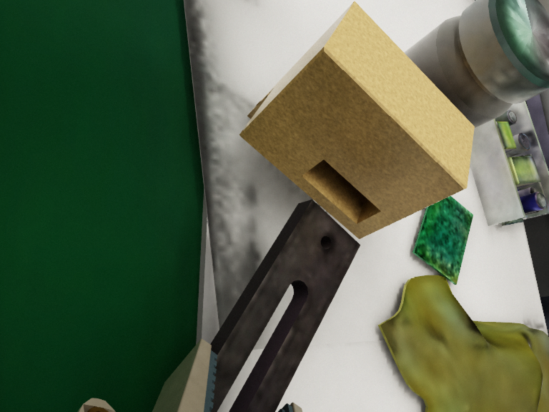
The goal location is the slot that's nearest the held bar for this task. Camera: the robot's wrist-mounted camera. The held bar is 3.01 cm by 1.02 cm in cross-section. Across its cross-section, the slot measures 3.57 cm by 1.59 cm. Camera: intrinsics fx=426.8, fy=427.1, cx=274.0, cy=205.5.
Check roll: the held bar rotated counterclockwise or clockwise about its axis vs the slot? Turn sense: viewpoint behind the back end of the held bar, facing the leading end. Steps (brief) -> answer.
Across its leading end, its midline runs from (305, 201) to (352, 245)
Matched to the slot, that would run from (303, 202) to (354, 245)
So it's rolled about 5° clockwise
=> clockwise
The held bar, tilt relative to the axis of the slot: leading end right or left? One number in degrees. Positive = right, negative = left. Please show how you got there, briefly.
Leading end at (329, 224)
50 mm back along its center line: (270, 328)
If it were straight, that would be at (288, 325)
The difference has a component of 16.0 px left
At about 2.8 px/mm, that's 16.0 / 2.8 = 5.7 mm
Its back end leans asin(5.7 / 50) = 7° that way, so its leading end points right
=> 7
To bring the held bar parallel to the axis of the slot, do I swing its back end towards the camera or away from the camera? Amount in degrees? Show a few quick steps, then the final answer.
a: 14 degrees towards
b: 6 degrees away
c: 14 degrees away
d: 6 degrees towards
If it were straight, the held bar would be seen about 49° from end-on
It's seen about 63° from end-on
Its back end leans 63 - 49 = 14° away from the camera, so its leading end points towards the camera
=> a
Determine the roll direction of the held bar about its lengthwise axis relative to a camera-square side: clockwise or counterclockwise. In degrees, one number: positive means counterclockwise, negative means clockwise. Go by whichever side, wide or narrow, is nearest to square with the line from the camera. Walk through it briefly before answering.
Across its leading end, its midline runs from (305, 201) to (352, 245)
Square to the camera, that would run from (298, 206) to (361, 242)
So it's rolled about 28° clockwise
=> -28
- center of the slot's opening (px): (340, 193)
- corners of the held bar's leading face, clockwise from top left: (298, 203), (312, 199), (360, 245), (345, 246)
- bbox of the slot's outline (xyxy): [301, 159, 381, 224]
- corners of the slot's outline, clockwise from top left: (301, 175), (323, 159), (381, 211), (356, 224)
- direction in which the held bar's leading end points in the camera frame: [0.49, -0.75, 0.43]
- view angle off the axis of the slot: 45 degrees
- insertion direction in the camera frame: [0.37, -0.68, 0.64]
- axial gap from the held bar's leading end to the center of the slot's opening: 19.6 mm
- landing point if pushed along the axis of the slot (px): (341, 193)
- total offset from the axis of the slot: 0.4 mm
